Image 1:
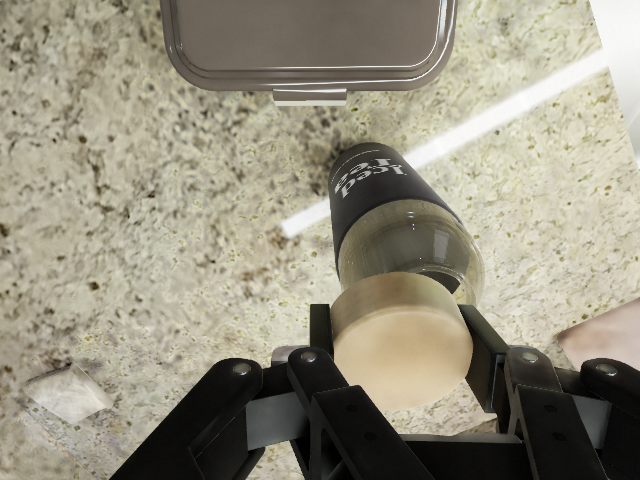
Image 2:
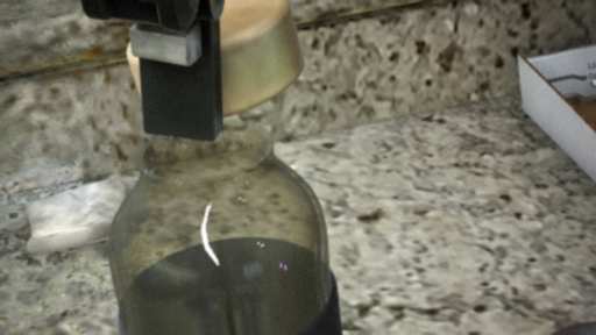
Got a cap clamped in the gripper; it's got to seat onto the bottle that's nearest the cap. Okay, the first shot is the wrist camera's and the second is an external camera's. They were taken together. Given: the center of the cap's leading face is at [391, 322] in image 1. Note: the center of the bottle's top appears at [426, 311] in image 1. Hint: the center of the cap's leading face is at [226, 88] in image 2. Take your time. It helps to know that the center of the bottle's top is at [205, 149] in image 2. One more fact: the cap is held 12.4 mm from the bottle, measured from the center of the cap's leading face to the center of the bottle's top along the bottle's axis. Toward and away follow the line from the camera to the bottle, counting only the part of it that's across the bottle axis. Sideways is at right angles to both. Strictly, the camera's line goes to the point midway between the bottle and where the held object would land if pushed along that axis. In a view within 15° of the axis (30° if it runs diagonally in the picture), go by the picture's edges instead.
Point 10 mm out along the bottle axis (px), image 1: [432, 325]
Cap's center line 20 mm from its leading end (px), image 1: [400, 362]
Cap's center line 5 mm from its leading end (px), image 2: [221, 72]
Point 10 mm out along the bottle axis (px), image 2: [200, 118]
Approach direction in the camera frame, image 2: [0.10, 0.88, 0.45]
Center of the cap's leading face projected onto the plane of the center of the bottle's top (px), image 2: [231, 125]
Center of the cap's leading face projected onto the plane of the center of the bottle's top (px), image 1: [386, 306]

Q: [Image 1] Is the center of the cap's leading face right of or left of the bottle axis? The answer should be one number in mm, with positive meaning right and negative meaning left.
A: -14.3

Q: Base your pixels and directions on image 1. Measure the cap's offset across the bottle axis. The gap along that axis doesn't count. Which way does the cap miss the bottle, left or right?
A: left

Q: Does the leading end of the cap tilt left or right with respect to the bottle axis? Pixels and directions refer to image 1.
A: Right

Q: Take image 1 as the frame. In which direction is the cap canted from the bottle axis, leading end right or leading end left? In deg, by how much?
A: Right, 3°

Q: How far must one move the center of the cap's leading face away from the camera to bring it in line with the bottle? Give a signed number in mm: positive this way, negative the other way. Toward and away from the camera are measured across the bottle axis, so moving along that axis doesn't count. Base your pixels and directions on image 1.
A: 8.6

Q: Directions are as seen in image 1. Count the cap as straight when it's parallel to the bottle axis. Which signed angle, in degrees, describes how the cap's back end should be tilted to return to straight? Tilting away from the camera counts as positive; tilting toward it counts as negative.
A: -9°

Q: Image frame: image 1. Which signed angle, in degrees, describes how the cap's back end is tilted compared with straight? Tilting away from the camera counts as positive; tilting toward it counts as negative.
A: +9°

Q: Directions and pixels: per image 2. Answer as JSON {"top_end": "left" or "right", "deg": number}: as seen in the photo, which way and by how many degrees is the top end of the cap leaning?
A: {"top_end": "left", "deg": 9}

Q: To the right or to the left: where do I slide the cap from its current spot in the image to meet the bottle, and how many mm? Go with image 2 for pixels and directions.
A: To the left, 8.9 mm

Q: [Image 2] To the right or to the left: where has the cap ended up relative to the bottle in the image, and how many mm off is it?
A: To the right, 8.9 mm
